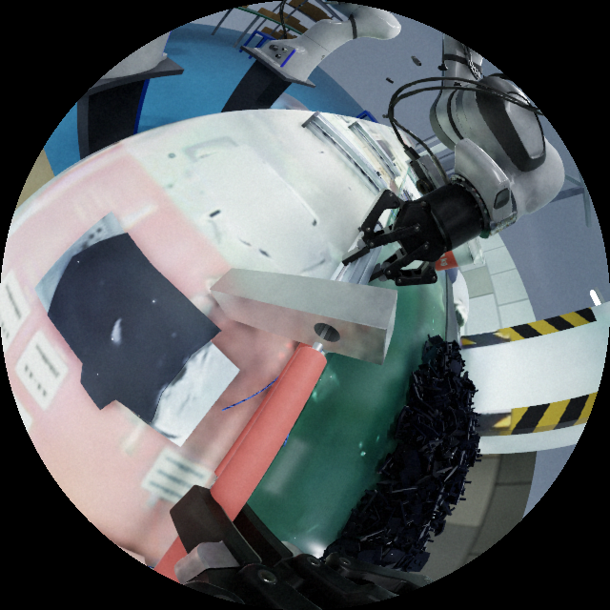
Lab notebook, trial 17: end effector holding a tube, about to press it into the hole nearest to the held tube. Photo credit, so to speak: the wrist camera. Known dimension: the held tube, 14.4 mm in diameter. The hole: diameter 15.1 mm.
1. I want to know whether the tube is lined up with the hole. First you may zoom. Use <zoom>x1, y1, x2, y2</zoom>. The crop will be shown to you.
<zoom>230, 260, 400, 430</zoom>
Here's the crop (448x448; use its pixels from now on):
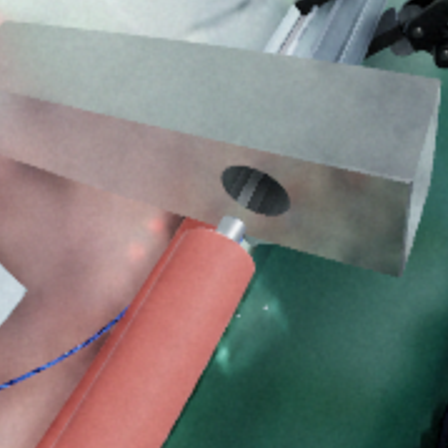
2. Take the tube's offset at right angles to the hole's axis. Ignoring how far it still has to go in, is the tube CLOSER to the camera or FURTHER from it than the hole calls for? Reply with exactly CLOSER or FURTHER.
CLOSER
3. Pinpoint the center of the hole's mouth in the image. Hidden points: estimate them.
[255, 191]
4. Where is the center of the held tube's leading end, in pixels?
[235, 222]
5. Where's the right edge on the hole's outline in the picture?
[288, 209]
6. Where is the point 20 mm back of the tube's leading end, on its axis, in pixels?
[185, 312]
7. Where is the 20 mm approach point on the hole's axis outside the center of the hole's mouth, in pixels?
[209, 273]
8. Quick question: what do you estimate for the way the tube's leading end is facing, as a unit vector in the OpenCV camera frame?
[0.45, -0.68, 0.58]
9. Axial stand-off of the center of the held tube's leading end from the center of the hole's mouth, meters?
0.0100 m
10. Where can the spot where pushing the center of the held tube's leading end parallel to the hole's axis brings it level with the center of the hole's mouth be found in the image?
[257, 182]
